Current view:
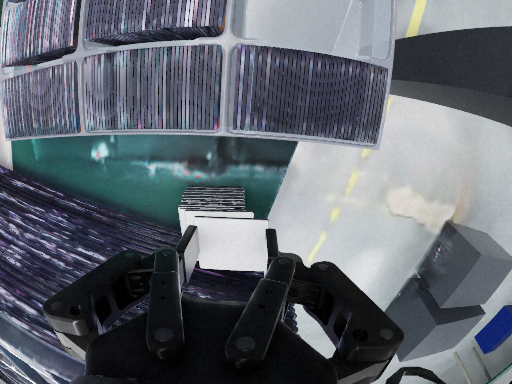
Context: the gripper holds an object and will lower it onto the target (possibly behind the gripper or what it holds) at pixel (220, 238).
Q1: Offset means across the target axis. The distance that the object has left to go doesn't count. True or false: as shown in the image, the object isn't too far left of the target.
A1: True
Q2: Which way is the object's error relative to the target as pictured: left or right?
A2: Right
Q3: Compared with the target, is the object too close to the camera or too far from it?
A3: Too close
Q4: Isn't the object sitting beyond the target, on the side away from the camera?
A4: No
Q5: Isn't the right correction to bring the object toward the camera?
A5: No
